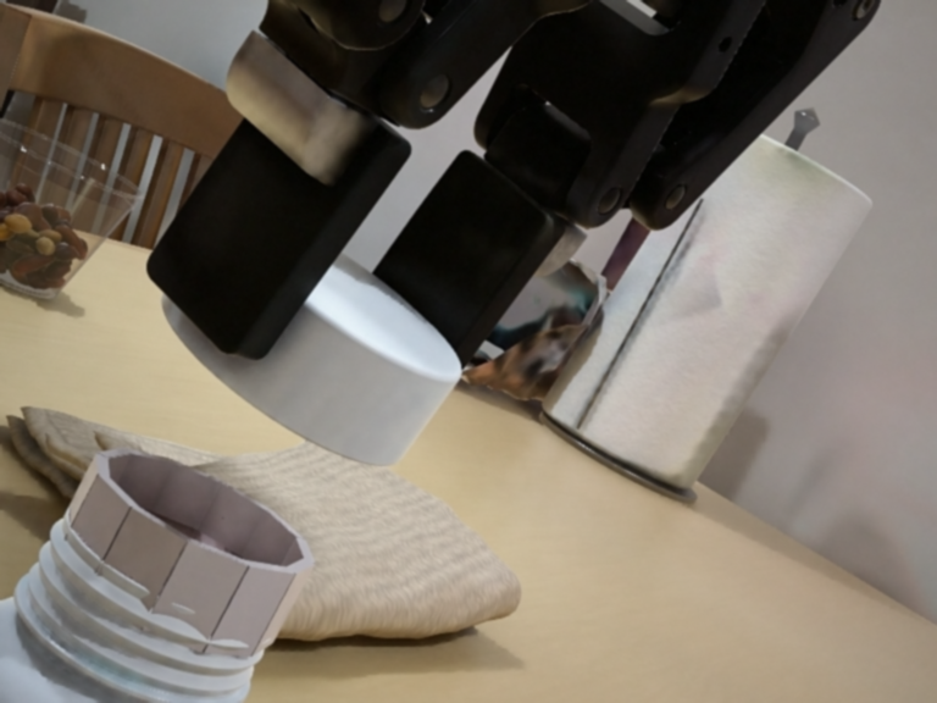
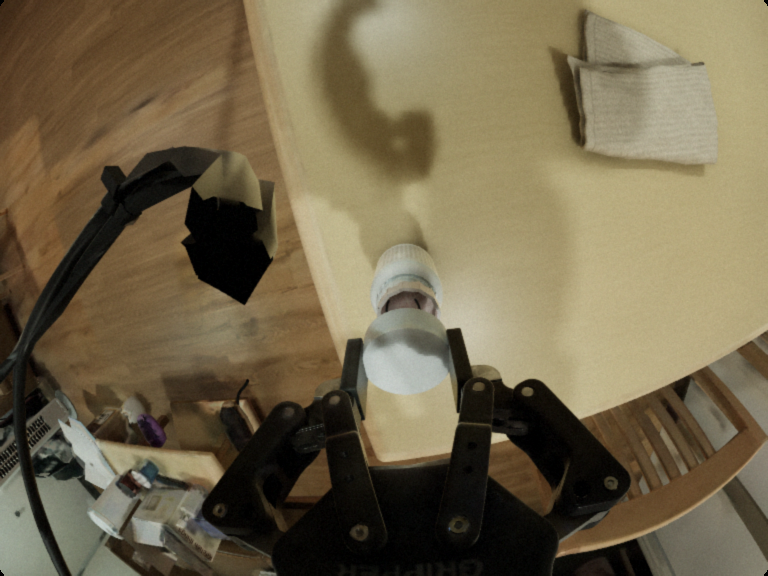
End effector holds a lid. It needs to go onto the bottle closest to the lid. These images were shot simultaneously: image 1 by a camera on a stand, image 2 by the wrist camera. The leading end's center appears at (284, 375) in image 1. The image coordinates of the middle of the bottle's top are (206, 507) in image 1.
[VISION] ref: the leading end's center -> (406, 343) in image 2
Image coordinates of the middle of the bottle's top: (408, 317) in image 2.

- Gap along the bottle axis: 25.2 mm
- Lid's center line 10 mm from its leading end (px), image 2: (406, 355)
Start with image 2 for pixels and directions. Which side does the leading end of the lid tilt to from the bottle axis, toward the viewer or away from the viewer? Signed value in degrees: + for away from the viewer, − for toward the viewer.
-9
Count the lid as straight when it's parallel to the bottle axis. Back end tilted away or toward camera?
away
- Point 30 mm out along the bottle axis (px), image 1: (294, 341)
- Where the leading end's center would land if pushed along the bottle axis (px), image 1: (210, 516)
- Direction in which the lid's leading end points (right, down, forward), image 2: [0.03, -0.48, 0.88]
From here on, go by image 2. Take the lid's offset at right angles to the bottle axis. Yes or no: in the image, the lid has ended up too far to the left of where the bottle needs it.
Yes
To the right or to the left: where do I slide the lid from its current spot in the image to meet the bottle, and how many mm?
To the right, 2.0 mm
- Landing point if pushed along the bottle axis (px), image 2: (405, 322)
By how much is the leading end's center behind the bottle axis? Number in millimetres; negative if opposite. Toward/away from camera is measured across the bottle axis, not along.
3.1
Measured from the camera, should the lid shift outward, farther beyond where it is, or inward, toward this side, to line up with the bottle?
Inward
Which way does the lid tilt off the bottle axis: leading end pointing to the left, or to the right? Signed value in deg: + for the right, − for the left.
0
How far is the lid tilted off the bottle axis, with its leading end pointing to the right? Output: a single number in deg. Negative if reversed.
0
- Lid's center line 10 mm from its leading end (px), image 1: (321, 323)
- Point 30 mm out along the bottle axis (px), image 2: (410, 342)
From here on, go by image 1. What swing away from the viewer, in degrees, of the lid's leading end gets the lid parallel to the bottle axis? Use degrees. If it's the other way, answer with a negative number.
-6
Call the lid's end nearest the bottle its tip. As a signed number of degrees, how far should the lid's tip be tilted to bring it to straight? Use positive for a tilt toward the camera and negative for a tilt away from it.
+6°
